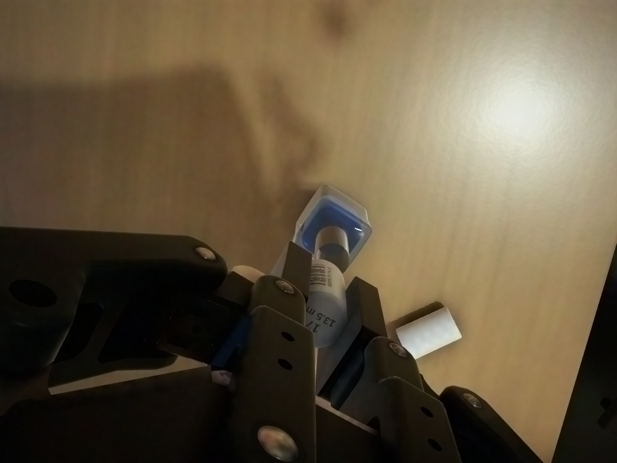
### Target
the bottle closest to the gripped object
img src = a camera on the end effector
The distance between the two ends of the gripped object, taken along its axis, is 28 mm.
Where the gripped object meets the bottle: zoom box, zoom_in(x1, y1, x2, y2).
zoom_in(240, 190, 410, 360)
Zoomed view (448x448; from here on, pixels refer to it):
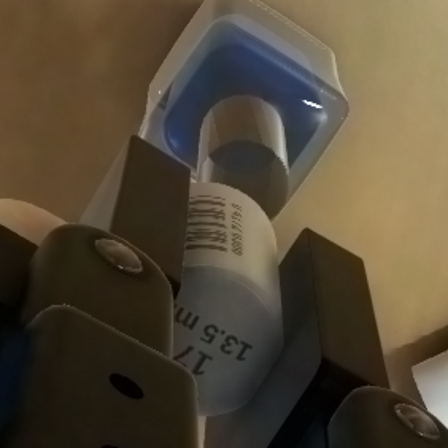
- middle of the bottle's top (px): (242, 184)
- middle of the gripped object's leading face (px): (204, 250)
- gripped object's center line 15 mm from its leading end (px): (203, 297)
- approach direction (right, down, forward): [0.04, -0.26, 0.96]
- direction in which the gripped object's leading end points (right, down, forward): [0.03, -0.25, 0.97]
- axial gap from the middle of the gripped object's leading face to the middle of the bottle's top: 32.1 mm
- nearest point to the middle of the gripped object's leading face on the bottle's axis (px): (243, 268)
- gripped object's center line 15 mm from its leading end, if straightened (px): (201, 299)

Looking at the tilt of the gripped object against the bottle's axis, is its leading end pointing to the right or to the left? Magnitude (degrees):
0.7° left

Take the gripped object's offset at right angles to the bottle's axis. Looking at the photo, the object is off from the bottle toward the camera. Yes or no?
Yes

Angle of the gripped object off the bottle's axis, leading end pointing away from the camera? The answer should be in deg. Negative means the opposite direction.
0.8
